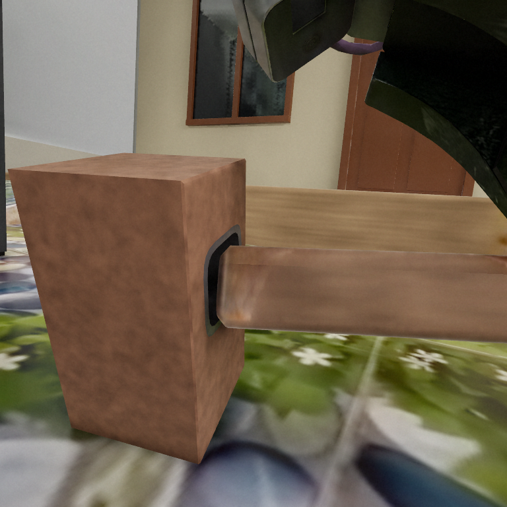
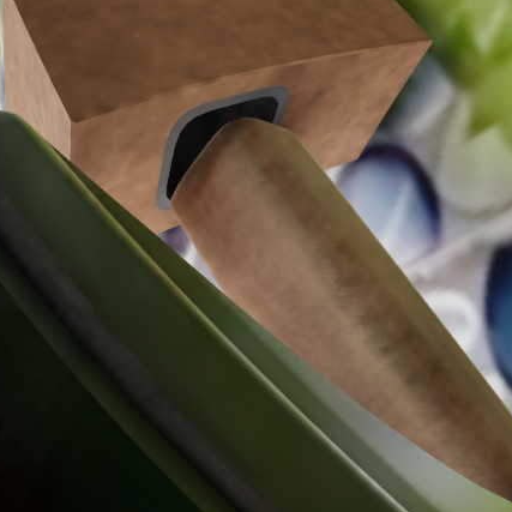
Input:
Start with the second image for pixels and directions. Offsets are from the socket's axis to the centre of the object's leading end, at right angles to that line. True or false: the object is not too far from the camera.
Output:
False
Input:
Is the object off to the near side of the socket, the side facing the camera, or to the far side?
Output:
far
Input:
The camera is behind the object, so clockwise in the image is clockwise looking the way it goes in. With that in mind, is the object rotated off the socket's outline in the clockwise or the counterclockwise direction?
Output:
It's rotated off in the clockwise direction.
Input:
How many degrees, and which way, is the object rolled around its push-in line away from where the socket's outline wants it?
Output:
31° clockwise.
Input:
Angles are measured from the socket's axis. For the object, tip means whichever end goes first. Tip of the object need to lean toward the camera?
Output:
Yes
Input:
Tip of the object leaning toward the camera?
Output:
No
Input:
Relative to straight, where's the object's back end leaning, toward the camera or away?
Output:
It's leaning toward the camera.
